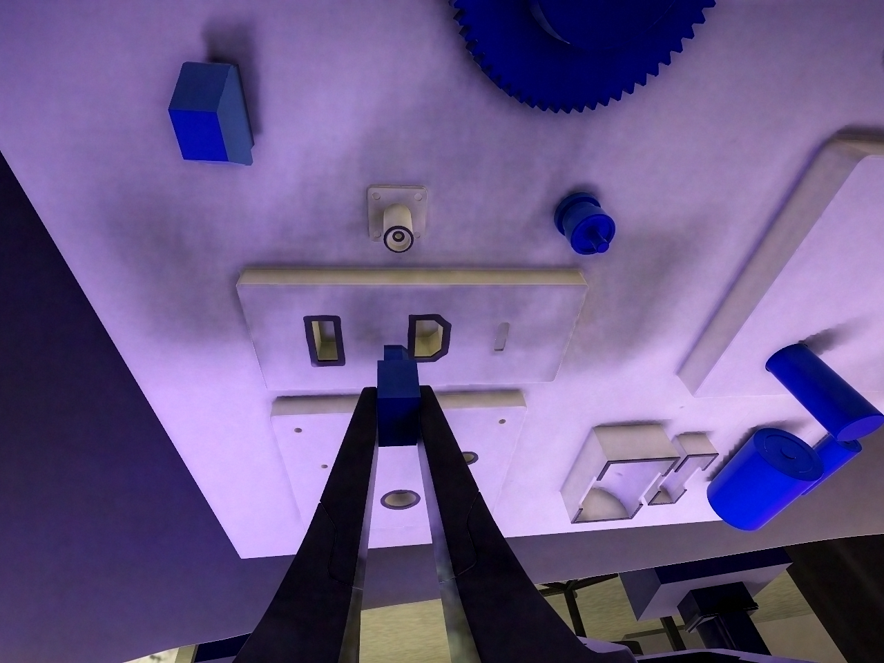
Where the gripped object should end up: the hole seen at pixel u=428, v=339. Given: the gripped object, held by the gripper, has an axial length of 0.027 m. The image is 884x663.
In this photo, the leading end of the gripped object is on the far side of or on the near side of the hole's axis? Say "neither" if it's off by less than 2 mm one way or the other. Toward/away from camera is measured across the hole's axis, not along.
neither
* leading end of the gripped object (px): (395, 363)
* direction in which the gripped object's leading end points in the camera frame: [-0.12, -0.59, 0.80]
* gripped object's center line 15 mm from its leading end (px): (396, 394)

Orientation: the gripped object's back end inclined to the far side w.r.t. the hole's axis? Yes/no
no

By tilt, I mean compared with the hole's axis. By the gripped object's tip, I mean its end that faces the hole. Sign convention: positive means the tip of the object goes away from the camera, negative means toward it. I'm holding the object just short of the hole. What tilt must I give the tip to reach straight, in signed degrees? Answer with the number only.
-4.6
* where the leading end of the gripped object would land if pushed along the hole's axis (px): (394, 341)
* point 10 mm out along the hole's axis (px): (431, 358)
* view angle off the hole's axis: 42.2°
